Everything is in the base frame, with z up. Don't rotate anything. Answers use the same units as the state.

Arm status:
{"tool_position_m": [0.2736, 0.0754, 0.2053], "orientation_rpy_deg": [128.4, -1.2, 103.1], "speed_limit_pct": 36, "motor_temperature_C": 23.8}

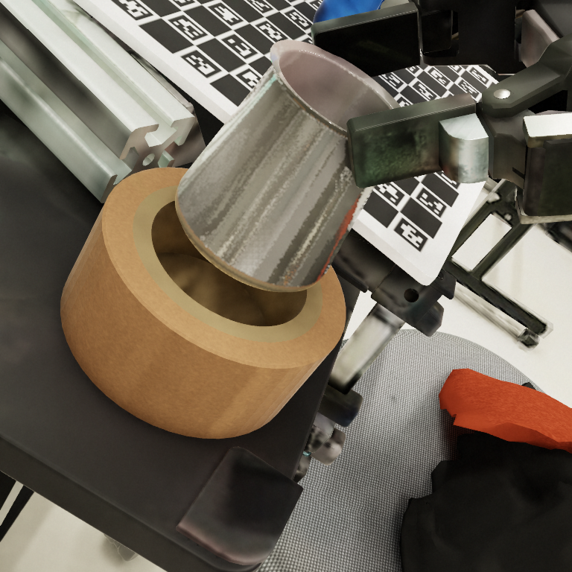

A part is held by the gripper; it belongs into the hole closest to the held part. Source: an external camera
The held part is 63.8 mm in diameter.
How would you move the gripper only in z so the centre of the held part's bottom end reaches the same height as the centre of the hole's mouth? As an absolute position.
[0.2736, 0.0754, 0.1984]
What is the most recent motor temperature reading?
23.8 C
